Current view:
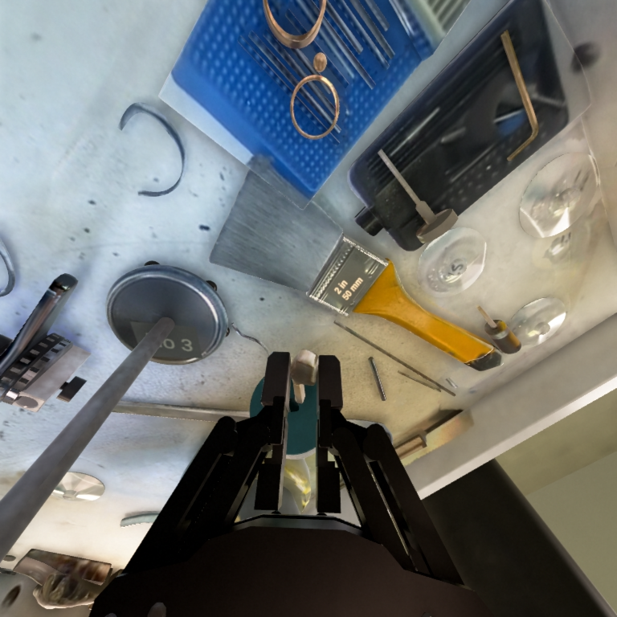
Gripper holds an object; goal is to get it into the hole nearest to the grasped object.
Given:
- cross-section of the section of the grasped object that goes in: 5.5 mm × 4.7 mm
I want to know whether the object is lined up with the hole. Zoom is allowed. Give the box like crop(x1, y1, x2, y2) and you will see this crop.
crop(250, 350, 350, 450)
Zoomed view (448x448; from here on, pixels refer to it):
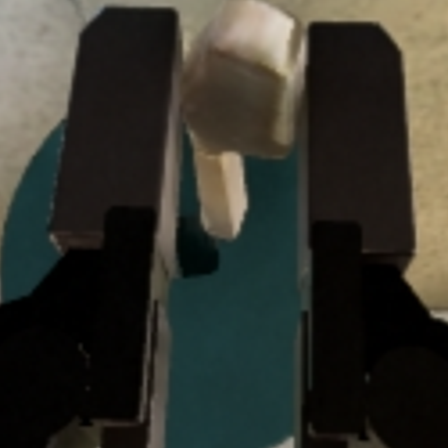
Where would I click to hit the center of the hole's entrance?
[191, 245]
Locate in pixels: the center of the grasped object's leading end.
[225, 217]
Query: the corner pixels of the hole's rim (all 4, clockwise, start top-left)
[163, 217], [215, 211], [221, 273], [167, 280]
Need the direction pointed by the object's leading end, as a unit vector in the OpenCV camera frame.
[0.00, 0.56, 0.83]
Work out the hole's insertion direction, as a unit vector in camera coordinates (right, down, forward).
[0.00, 0.57, 0.82]
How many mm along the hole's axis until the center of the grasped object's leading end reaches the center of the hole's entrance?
Hard to tell from nearly end-on: about 0 to 16 mm. A look from the side would help.
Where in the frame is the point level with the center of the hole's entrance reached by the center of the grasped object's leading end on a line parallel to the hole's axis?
[226, 225]
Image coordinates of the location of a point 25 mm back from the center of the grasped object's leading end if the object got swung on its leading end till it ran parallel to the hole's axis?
[218, 158]
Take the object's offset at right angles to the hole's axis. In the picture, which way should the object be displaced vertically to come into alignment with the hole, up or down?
Down
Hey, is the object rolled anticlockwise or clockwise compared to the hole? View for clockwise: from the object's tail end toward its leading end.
Clockwise
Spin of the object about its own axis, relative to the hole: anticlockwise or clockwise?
Clockwise
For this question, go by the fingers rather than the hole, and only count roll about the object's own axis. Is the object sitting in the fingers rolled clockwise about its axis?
Yes
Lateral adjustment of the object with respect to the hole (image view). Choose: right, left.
Left
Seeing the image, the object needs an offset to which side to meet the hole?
The left
